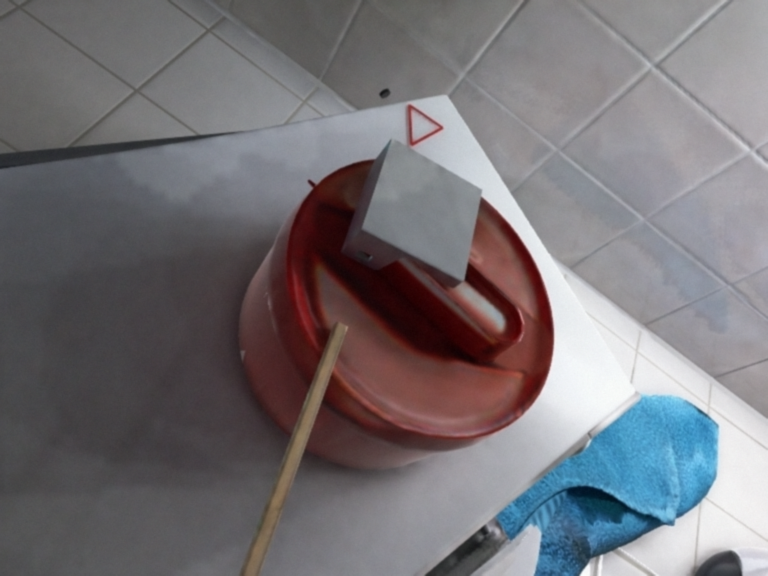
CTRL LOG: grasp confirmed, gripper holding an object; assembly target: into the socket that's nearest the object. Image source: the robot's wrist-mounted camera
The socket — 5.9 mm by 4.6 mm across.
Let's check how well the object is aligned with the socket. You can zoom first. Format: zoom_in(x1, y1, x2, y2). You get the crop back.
zoom_in(240, 190, 480, 430)
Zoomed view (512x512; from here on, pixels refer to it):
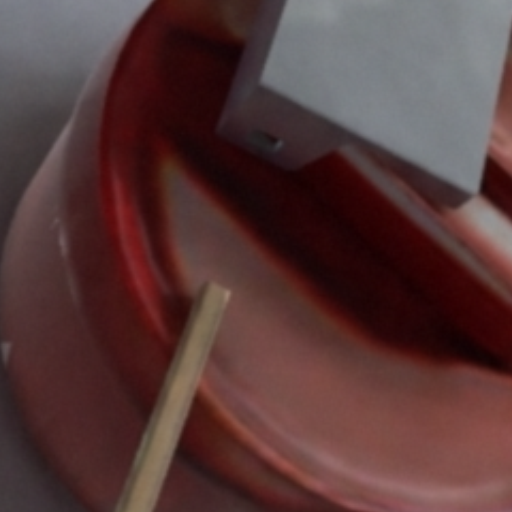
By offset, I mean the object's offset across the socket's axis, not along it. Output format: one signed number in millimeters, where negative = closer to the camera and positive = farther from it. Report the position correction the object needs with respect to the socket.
-1.8
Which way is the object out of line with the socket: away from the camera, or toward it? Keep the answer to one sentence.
It is out of line away from the camera.
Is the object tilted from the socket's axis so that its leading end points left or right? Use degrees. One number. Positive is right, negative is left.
2
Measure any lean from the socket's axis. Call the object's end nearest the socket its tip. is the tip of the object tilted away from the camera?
yes
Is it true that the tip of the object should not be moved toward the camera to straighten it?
No
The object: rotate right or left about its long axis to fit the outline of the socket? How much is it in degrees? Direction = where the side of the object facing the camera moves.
Unclear from this view: somewhere between 15° left and 18° right. A closer look or another angle would help.
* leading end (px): [215, 289]
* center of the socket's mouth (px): [263, 140]
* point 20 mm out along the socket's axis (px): [233, 234]
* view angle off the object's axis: 56°
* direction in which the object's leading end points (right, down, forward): [0.24, -0.74, 0.63]
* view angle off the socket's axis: 54°
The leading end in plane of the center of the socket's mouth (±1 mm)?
no
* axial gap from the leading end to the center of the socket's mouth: 30.1 mm
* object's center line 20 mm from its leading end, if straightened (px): [180, 398]
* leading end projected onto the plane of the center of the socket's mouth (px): [261, 146]
